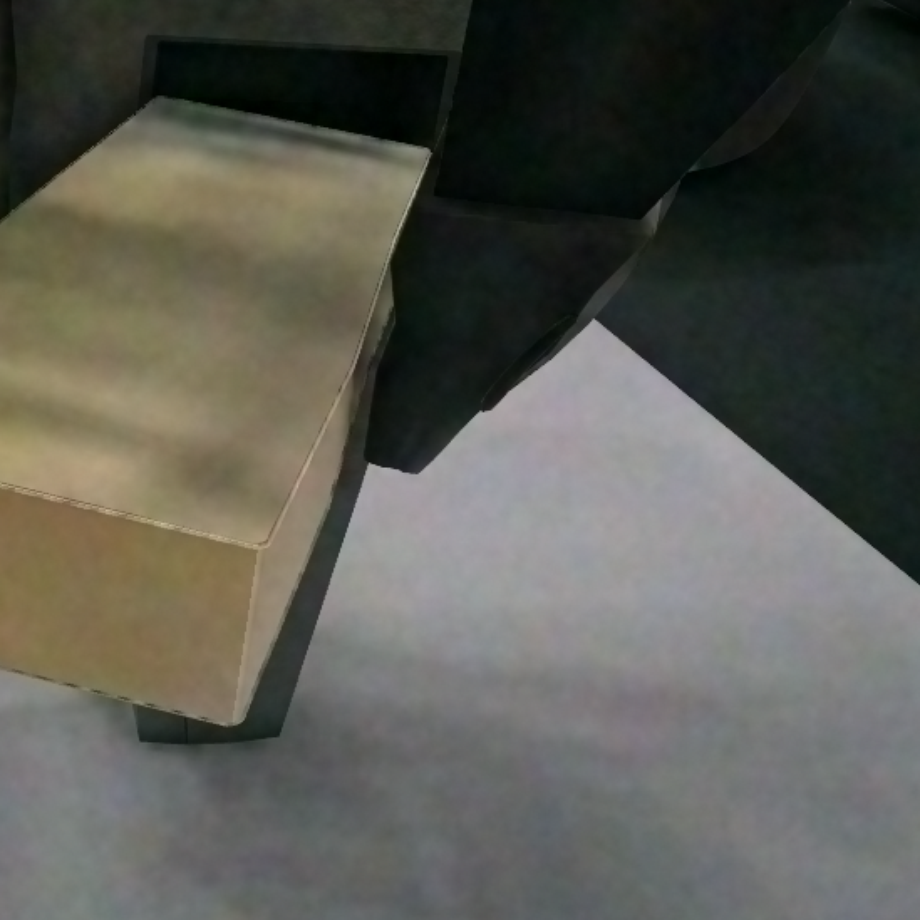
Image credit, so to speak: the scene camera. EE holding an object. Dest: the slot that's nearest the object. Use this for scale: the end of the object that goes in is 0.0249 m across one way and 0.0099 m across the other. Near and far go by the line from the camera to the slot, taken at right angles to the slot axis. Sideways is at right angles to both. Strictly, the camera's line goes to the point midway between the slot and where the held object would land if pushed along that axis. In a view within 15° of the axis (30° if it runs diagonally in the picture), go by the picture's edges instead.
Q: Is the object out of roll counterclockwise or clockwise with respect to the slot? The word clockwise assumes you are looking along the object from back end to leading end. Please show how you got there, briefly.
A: Across its leading end, its midline runs from (148, 148) to (423, 203)
Matched to the slot, that would run from (148, 151) to (423, 199)
So it's rolled about 2° clockwise
Answer: clockwise
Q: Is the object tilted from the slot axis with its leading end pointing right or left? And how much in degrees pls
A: right, 15°
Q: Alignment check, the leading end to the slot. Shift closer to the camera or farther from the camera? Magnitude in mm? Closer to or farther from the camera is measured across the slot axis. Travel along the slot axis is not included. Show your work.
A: Leading end at (284, 175), slot at (297, 107)
Gap along the axis ≈ 5.1 mm
Pushed straight in, it lands at (273, 151)
Its miss has a component of 29.4 px farther from the camera
Scale that way ≈ 10.25 px/mm
Offset = 29.4 / 10.25 = 2.9 mm
Answer: closer, 2.9 mm
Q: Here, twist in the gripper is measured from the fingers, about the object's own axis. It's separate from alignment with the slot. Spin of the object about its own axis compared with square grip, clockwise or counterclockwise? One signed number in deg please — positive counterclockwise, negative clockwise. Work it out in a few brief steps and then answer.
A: Across its leading end, its midline runs from (148, 148) to (423, 203)
Square in the fingers, that would run from (148, 149) to (423, 202)
So it's rolled about 0°
Answer: 0
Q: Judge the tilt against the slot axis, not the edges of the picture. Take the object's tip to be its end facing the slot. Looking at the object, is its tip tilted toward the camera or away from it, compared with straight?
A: away
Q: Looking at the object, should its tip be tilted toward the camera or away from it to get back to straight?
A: toward
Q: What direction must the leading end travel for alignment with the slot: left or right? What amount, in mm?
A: right, 3.6 mm
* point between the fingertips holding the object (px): (167, 405)
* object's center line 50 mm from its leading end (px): (134, 373)
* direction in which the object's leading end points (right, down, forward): [0.18, -0.33, 0.93]
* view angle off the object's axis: 18°
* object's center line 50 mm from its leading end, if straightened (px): (433, 498)
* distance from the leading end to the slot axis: 4.6 mm
